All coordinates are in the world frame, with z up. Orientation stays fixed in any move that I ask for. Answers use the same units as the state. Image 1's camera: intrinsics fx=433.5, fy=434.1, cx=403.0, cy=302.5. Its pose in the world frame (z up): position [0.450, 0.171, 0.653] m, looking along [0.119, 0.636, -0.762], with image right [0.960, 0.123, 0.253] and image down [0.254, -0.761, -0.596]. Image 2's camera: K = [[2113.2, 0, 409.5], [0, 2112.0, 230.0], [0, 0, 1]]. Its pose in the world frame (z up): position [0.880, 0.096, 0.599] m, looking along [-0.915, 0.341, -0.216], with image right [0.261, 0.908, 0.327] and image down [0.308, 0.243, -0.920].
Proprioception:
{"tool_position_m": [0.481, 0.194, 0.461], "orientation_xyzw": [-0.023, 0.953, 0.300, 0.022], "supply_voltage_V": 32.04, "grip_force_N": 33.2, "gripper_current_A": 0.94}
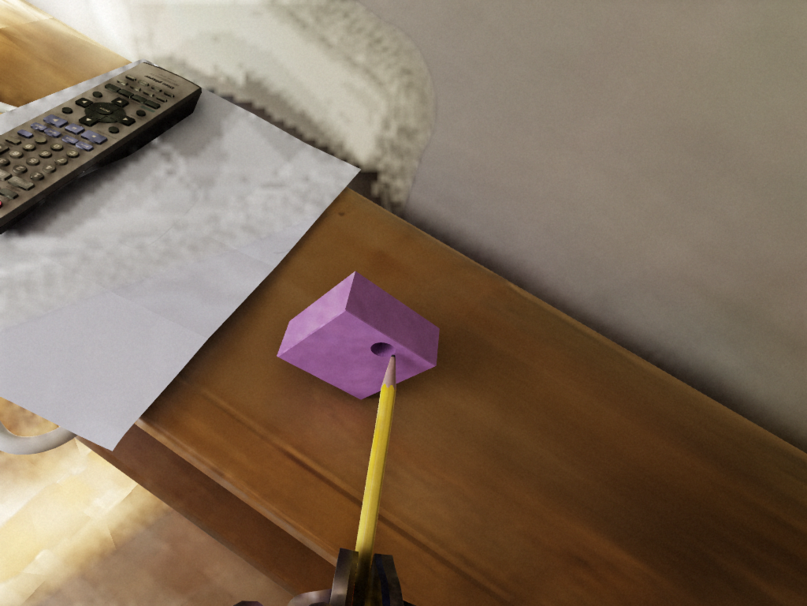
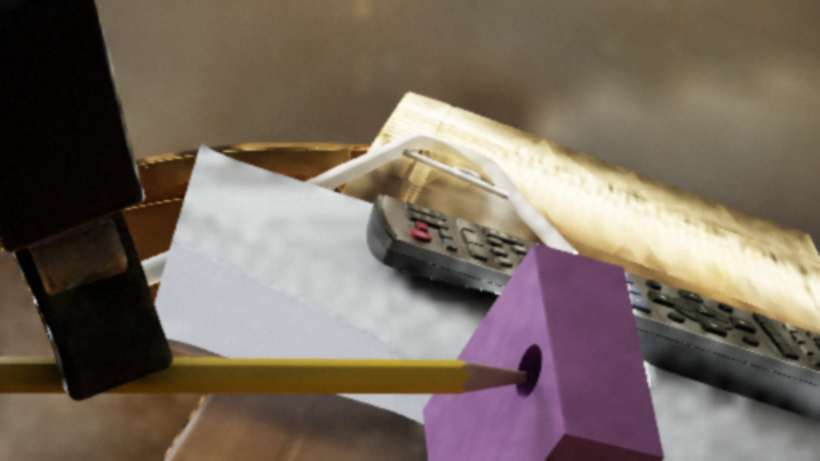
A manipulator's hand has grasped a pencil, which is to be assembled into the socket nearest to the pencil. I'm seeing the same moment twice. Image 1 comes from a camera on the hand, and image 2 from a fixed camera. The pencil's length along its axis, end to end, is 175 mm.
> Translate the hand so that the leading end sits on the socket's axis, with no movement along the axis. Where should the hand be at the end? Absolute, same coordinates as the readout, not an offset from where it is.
[0.476, 0.194, 0.461]
